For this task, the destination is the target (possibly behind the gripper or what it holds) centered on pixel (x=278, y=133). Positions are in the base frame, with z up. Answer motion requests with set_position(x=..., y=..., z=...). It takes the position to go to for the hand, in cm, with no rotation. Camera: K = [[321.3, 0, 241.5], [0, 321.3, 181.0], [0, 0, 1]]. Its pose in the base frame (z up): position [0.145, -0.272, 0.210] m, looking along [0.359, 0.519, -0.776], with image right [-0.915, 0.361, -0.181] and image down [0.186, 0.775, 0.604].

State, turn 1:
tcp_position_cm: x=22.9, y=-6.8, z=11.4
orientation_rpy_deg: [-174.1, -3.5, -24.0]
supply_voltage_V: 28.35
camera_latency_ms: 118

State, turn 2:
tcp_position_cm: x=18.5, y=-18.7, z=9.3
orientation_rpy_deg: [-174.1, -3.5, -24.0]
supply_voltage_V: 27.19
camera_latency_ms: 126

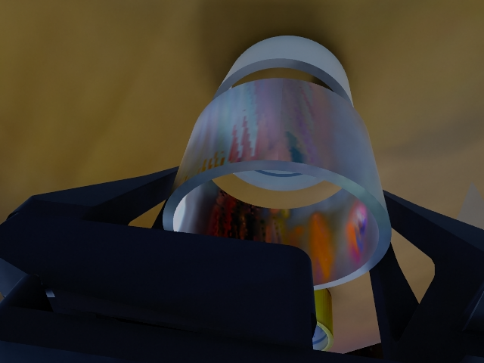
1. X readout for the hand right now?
18.5 cm

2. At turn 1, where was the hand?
x=22.9, y=-6.8, z=11.4

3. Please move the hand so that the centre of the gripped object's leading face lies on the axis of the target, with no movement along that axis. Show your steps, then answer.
Now at x=18.5, y=-18.7, z=9.3
Move by x=0.4, y=0.5, z=0.0
x: 18.5 + 0.4 = 18.9
y: -18.7 + 0.5 = -18.2
z: 9.3 + 0.0 = 9.3
So: set_position(x=18.9, y=-18.2, z=9.3)

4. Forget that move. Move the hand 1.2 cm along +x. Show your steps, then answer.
Now at x=18.5, y=-18.7, z=9.3
Move by x=1.2, y=0.0, z=0.0
x: 18.5 + 1.2 = 19.7
y: -18.7 + 0.0 = -18.7
z: 9.3 + 0.0 = 9.3
So: set_position(x=19.7, y=-18.7, z=9.3)

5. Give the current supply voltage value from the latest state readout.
27.19 V
